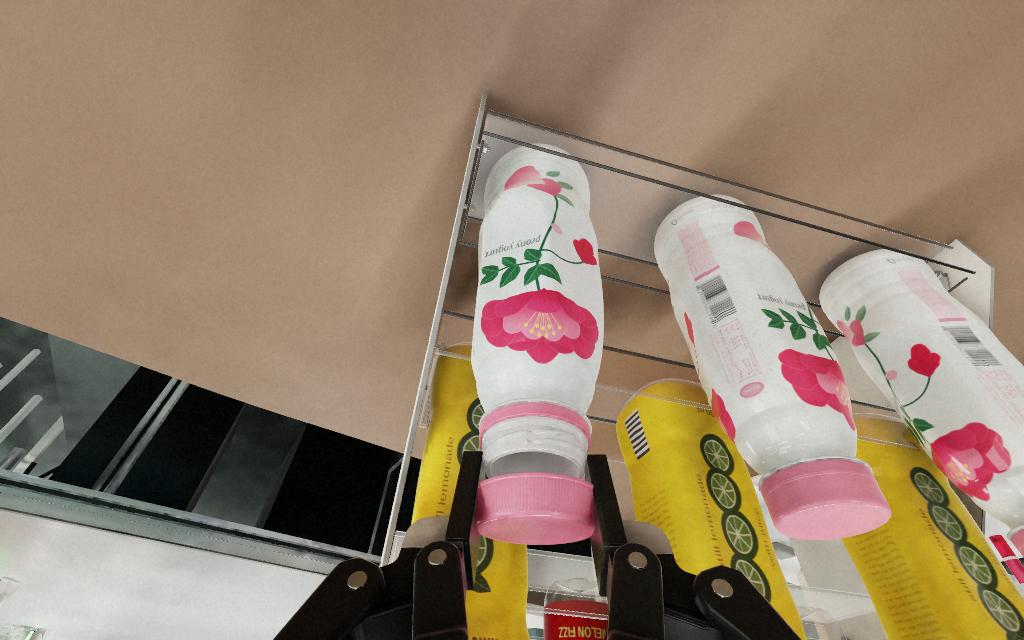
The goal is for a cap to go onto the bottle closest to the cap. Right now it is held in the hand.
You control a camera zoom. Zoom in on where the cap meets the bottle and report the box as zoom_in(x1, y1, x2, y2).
zoom_in(430, 400, 630, 600)
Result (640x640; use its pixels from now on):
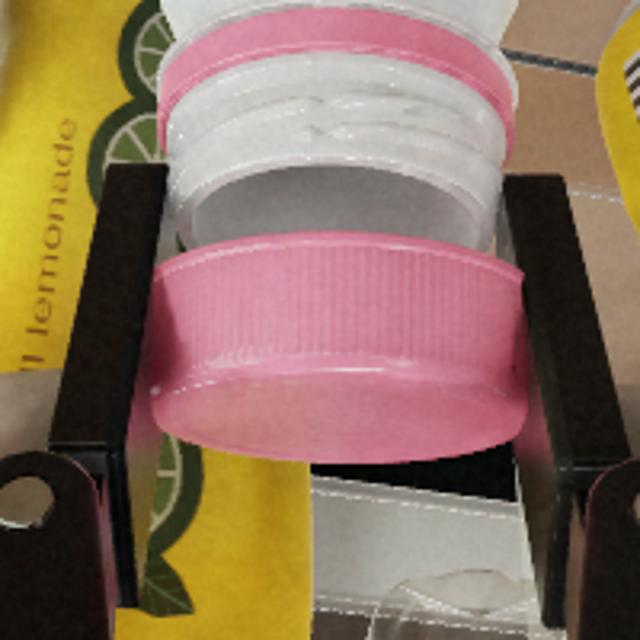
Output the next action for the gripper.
Tilt the cap's tail end 6° closer to the camera, pivoting on its leading end. Then guide it straight on.
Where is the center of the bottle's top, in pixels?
[333, 234]
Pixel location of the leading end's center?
[337, 299]
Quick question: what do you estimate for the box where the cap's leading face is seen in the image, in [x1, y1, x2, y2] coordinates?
[140, 230, 537, 354]
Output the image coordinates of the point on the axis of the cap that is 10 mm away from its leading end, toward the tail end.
[338, 402]
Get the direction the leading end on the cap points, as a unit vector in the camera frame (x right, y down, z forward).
[0.02, -0.78, 0.62]
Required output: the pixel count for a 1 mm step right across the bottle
9.3
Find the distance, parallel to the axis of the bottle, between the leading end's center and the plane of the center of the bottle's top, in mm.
7.0 mm
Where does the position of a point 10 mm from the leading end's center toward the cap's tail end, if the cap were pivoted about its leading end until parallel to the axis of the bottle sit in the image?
[336, 398]
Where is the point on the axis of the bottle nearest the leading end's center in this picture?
[333, 299]
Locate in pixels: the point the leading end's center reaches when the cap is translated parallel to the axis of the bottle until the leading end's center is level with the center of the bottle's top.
[337, 234]
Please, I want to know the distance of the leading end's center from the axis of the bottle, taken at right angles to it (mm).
0.4 mm
